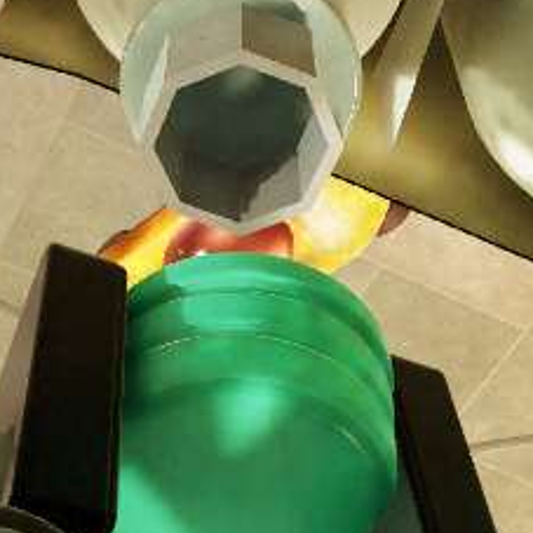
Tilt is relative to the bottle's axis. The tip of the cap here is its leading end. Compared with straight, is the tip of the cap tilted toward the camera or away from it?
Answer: The tip is tilted 4.6° toward the camera.

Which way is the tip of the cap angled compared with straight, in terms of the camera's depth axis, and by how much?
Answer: Toward the camera, 4.6°

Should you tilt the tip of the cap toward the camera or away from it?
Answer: away

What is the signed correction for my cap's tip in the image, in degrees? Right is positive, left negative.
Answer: -2.5°

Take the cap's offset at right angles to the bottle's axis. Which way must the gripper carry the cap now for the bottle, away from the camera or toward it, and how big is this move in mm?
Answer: Toward the camera, 7.0 mm.
